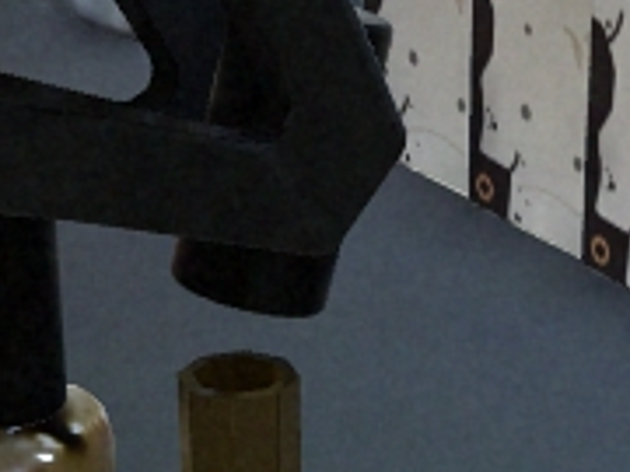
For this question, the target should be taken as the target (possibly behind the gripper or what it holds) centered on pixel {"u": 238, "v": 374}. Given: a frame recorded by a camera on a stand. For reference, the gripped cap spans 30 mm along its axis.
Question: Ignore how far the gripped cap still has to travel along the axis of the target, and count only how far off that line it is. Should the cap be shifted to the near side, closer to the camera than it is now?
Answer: Yes

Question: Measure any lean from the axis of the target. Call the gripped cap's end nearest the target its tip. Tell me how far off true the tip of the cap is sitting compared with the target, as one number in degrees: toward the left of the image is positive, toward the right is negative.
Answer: 15°

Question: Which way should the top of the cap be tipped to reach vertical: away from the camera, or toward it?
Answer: toward

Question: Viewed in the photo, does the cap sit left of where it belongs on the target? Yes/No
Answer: No

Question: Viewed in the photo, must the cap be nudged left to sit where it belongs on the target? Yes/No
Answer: Yes
